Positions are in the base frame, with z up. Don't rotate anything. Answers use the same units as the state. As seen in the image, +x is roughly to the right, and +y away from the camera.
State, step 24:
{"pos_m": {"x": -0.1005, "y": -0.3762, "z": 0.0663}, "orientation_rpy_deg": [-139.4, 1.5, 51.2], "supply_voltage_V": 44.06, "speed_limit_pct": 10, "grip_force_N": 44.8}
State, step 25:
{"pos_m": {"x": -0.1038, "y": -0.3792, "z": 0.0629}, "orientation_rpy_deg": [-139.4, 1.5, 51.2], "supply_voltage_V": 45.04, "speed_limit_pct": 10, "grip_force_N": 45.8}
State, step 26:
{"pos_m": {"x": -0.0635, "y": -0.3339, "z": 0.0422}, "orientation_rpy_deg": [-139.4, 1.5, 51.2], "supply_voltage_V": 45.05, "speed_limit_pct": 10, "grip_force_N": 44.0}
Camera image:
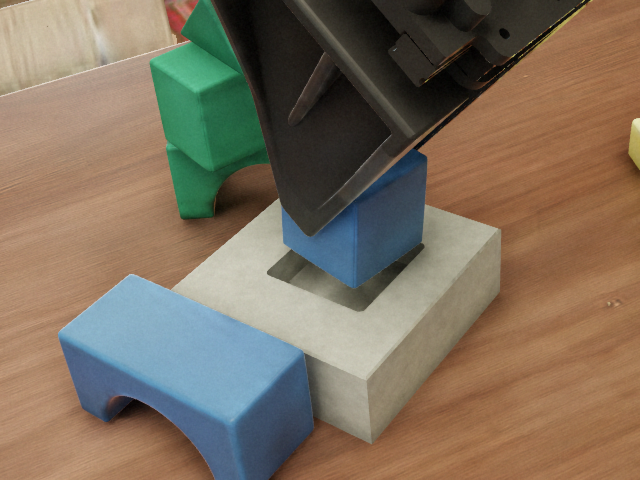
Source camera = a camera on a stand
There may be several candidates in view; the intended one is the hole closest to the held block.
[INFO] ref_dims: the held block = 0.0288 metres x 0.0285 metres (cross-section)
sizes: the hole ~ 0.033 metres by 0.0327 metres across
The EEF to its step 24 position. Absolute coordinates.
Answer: {"x": -0.1005, "y": -0.3762, "z": 0.0663}

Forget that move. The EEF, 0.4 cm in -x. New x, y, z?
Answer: {"x": -0.0675, "y": -0.3339, "z": 0.0422}

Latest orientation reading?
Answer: [-139.4, 1.5, 51.2]

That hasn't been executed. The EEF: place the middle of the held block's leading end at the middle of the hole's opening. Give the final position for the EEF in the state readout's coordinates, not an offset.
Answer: {"x": -0.0656, "y": -0.3372, "z": 0.0392}
